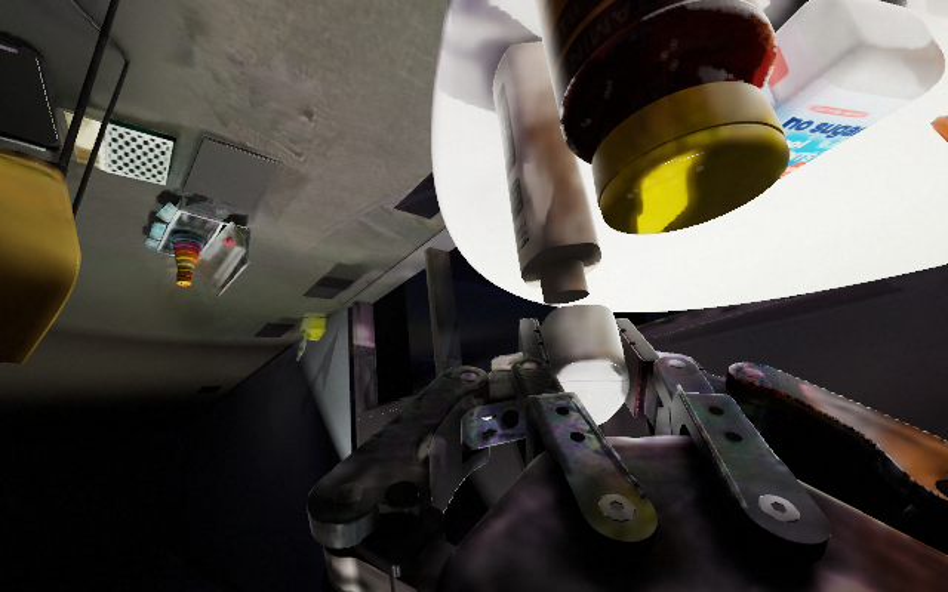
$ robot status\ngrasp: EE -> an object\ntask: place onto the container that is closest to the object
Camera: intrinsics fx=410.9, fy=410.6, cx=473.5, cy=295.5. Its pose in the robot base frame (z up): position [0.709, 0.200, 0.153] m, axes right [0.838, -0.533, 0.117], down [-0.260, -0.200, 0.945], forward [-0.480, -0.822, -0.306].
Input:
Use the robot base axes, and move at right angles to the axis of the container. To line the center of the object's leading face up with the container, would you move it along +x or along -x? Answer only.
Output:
+x
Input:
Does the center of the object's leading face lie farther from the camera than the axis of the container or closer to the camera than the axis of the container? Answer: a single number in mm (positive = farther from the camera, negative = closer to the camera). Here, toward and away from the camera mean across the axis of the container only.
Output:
1.9
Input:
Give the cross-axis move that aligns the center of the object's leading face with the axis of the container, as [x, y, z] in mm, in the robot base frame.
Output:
[1.0, 1.7, 0.0]
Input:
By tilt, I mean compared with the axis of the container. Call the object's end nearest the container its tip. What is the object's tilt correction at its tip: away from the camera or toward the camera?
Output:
The tip needs 27° toward the camera.
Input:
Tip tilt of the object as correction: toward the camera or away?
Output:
As correction, the tip should be tilted 27° toward the camera.
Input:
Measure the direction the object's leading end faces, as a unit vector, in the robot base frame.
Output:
[-0.14, -0.44, -0.89]
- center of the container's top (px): [566, 297]
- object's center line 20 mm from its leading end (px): [584, 389]
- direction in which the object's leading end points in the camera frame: [0.01, -0.71, 0.70]
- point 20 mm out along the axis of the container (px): [576, 347]
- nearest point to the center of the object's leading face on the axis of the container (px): [575, 343]
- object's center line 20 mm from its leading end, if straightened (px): [585, 397]
